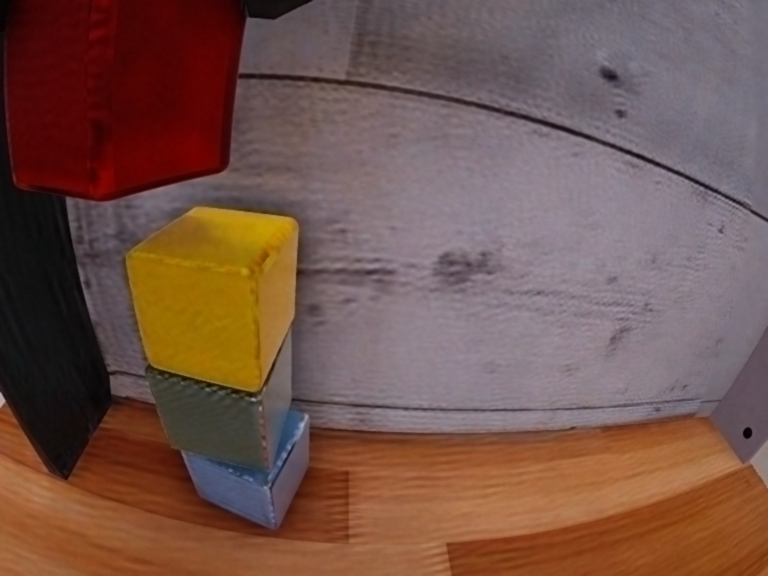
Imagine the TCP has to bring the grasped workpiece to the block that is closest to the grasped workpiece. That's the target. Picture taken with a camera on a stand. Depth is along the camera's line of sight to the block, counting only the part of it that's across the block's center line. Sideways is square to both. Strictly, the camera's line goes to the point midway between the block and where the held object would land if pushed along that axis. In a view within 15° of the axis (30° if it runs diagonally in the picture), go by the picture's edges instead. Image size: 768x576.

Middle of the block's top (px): (217, 230)
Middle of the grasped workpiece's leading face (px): (127, 157)
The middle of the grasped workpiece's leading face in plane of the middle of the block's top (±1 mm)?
No
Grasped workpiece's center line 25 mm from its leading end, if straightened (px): (132, 17)
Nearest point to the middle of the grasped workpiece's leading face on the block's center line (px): (217, 148)
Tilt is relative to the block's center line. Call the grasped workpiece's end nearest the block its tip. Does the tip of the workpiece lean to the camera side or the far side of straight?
It leans to the far side, by 6.5°.
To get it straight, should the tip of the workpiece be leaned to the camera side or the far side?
Lean it 6.5° to the camera side.
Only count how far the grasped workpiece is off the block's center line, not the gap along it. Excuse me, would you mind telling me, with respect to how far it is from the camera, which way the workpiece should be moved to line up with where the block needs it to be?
Farther from the camera
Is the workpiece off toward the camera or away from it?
toward
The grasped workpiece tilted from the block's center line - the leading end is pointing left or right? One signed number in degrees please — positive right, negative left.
-0.5
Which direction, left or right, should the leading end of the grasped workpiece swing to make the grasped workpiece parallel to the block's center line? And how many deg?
Right, 0.5°
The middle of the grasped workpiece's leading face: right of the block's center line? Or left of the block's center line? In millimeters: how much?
Left, 17.5 mm
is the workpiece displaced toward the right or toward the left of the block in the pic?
toward the left
